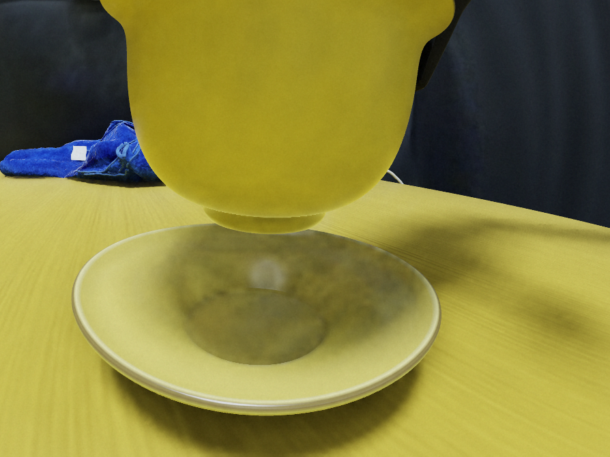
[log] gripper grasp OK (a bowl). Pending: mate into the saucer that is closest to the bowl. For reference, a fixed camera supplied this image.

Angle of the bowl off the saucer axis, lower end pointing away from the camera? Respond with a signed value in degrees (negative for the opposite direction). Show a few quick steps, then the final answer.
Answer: Lower end at [263, 211]
50 mm back along its center line: [276, 30]
If it were straight, that would be at [276, 37]
The difference has a component of 7.4 px towards the camera
At about 1.32 px/mm, that's 7.4 / 1.32 = 5.6 mm
Its back end leans asin(5.6 / 50) = 6° that way, so its lower end points away from the camera
=> 6
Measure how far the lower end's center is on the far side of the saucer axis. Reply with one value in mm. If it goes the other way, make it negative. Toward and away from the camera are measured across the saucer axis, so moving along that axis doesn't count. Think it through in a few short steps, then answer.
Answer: Lower end at [263, 211], saucer at [258, 267]
Gap along the axis ≈ 13.9 mm
Pushed straight in, it lands at [261, 258]
Its miss has a component of 9.9 px away from the camera
Scale that way ≈ 1.32 px/mm
Offset = 9.9 / 1.32 = 7.5 mm
=> 7.5
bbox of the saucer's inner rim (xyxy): [79, 224, 431, 398]
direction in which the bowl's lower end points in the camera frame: [-0.07, 0.96, 0.26]
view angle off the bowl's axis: 71°
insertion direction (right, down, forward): [-0.07, 0.99, 0.15]
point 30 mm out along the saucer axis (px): [265, 154]
